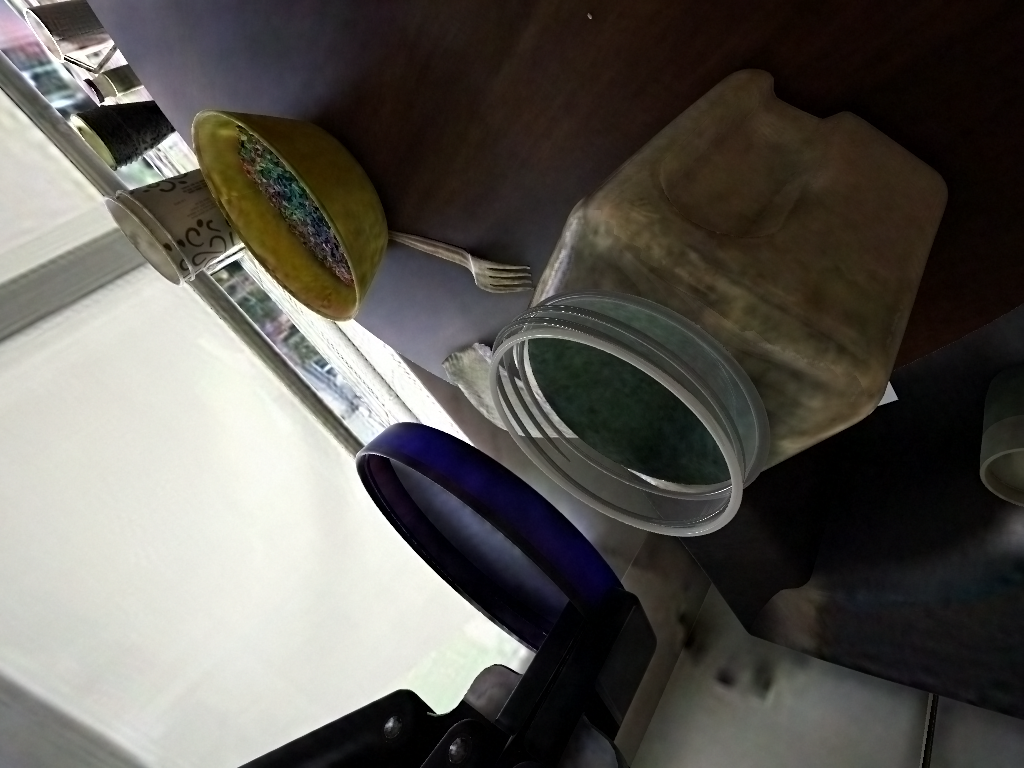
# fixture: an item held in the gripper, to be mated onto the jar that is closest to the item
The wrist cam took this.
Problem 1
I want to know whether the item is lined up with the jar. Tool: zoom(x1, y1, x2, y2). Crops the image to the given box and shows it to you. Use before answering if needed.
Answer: zoom(250, 148, 870, 768)
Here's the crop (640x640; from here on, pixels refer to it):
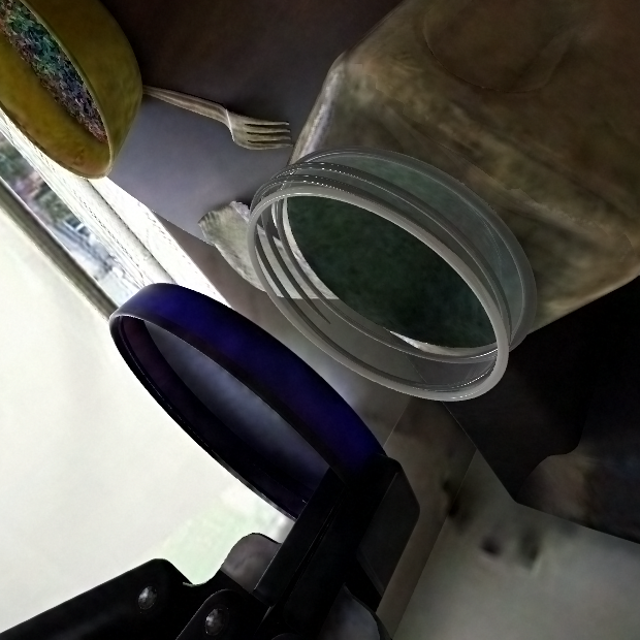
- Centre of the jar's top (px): (357, 306)
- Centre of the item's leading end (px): (257, 400)
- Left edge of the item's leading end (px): (138, 300)
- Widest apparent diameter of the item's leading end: 336 px
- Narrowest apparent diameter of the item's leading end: 100 px
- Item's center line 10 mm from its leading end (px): (236, 427)
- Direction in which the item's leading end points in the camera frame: [0.60, -0.63, 0.50]
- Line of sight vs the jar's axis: 59°
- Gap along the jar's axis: 33 mm
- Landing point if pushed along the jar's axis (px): (315, 323)
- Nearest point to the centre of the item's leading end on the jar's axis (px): (294, 395)
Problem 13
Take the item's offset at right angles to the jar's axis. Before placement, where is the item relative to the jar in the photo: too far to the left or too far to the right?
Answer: It's too far to the left.
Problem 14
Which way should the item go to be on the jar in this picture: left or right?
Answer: right
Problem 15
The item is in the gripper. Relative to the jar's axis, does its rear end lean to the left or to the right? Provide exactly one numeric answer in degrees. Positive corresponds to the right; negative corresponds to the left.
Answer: -1
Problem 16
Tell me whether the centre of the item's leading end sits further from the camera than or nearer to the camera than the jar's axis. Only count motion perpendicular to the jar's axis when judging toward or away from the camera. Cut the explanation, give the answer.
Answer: Further
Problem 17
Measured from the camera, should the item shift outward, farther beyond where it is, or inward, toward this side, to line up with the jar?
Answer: Inward
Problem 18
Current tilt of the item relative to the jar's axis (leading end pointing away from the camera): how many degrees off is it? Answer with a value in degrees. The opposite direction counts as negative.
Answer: 0
